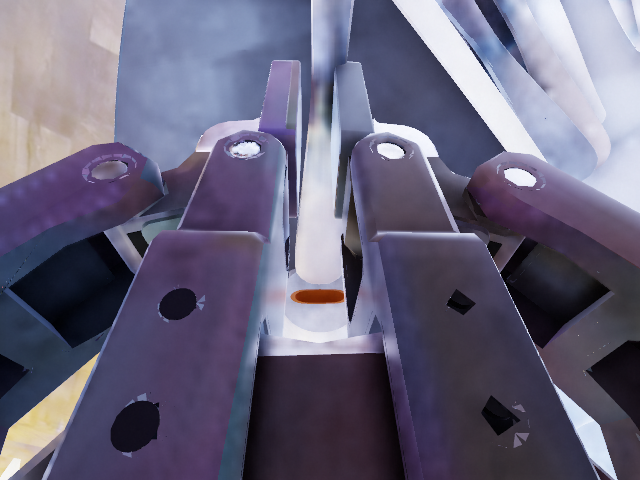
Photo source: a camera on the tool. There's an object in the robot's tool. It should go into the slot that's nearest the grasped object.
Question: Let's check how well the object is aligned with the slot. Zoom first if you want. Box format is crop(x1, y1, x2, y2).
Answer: crop(230, 140, 410, 320)
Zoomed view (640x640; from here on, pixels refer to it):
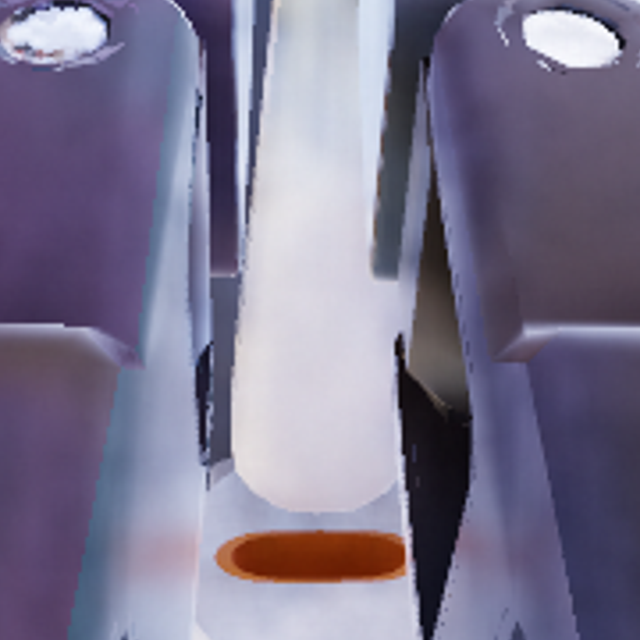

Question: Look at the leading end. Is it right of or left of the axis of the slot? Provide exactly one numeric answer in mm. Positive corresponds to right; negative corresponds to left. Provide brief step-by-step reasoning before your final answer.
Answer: Leading end at (318, 507), slot at (319, 556)
Gap along the axis ≈ 7.8 mm
Pushed straight in, it lands at (317, 544)
Its miss has a component of 2.8 px left
Scale that way ≈ 7.77 px/mm
Offset = 2.8 / 7.77 = 0.4 mm
So: -0.4

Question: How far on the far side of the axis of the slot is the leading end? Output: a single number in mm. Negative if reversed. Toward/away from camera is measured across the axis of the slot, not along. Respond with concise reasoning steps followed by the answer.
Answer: Leading end at (318, 507), slot at (319, 556)
Gap along the axis ≈ 7.8 mm
Pushed straight in, it lands at (317, 544)
Its miss has a component of 11.8 px farther from the camera
Scale that way ≈ 6.42 px/mm
Offset = 11.8 / 6.42 = 1.8 mm
So: 1.8

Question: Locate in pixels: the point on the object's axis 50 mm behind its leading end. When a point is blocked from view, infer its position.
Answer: (333, 182)

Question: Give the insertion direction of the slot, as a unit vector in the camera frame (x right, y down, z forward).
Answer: [-0.02, 0.71, 0.71]

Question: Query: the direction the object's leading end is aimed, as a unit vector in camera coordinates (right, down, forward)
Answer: [-0.03, 0.70, 0.71]

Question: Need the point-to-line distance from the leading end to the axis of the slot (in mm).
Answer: 1.9 mm
